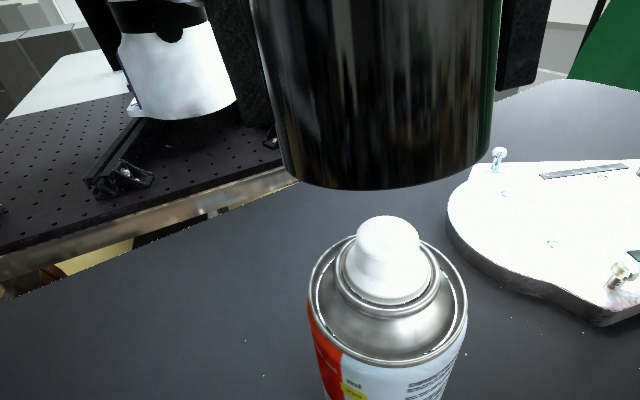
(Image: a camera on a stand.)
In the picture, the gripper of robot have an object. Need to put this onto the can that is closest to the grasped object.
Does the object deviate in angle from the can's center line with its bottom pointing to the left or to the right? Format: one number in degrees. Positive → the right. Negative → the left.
5
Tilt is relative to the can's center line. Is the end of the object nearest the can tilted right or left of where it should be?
right
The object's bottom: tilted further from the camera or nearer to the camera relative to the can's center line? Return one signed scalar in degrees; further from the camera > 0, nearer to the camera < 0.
-8
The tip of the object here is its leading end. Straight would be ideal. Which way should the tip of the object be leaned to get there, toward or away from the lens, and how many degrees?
Away from the lens, 8°
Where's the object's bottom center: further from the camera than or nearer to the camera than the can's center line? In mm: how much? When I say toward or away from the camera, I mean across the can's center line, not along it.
further, 13.1 mm
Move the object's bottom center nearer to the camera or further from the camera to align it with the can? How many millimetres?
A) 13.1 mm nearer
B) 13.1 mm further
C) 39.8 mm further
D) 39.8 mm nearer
A
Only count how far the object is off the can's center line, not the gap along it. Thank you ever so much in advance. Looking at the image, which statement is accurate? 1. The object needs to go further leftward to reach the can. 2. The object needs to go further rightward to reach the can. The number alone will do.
2
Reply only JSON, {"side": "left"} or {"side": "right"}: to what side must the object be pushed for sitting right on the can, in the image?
{"side": "right"}
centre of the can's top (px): (387, 234)
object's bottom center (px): (379, 143)
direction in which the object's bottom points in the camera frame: [0.16, 0.86, 0.49]
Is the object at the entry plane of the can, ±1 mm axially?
no
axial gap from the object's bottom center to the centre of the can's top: 21.3 mm
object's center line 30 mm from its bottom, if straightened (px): (382, 17)
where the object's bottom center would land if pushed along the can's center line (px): (377, 204)
